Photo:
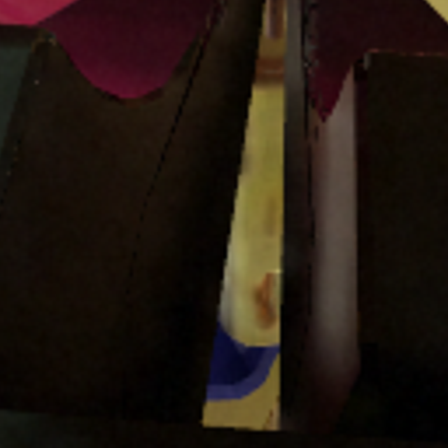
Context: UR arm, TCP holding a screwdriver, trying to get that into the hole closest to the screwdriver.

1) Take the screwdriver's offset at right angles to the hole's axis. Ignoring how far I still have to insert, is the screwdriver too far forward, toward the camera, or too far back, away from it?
It's too far back.

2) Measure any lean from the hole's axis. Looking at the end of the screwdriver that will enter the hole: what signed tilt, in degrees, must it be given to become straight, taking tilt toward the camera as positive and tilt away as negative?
-9°

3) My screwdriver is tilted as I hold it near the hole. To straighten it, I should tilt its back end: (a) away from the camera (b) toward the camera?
b

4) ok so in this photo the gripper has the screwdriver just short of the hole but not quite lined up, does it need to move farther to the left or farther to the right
farther to the left

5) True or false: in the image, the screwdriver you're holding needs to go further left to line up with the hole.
True

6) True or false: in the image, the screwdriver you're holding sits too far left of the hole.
False

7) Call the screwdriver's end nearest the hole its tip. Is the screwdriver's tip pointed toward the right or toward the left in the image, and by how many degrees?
Toward the right, 7°
